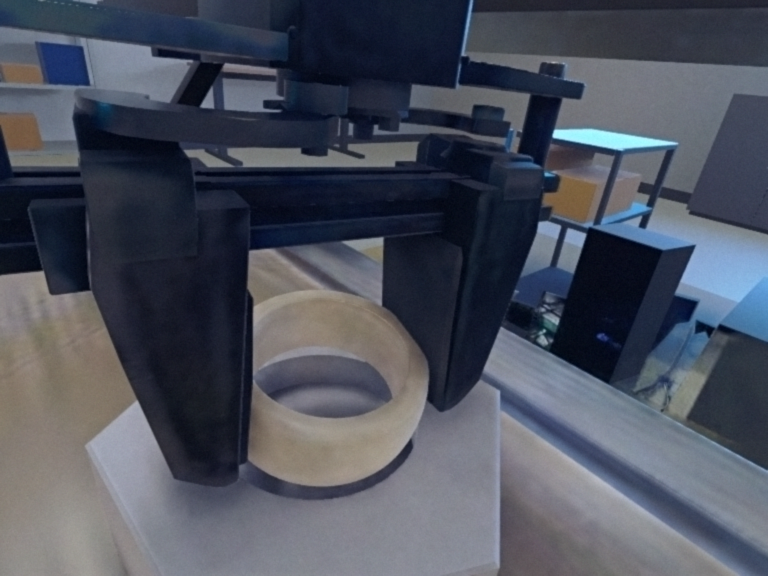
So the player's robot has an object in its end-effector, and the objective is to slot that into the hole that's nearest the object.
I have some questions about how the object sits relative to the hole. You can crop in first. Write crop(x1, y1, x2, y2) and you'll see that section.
crop(140, 186, 530, 576)
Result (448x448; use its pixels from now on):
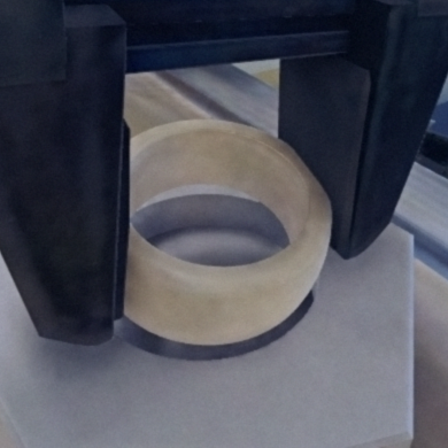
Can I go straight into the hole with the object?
No. Swing the object's top 5° left and 10° to the far side, pivoting on its lower end. Then push it straight in.
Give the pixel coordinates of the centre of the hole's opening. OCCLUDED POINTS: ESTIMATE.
[207, 260]
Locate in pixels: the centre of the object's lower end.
[208, 245]
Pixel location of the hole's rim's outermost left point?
[90, 261]
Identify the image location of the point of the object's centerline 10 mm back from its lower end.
[214, 209]
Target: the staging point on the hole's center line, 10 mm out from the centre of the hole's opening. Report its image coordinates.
[209, 219]
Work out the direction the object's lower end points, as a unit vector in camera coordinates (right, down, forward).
[-0.19, 0.79, 0.58]
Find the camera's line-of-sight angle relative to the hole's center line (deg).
47
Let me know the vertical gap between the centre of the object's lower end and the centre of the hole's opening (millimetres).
4
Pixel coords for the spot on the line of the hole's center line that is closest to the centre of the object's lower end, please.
[208, 245]
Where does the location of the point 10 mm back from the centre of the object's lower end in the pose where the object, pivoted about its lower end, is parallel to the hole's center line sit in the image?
[210, 202]
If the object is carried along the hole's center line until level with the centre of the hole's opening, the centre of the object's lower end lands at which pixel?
[208, 260]
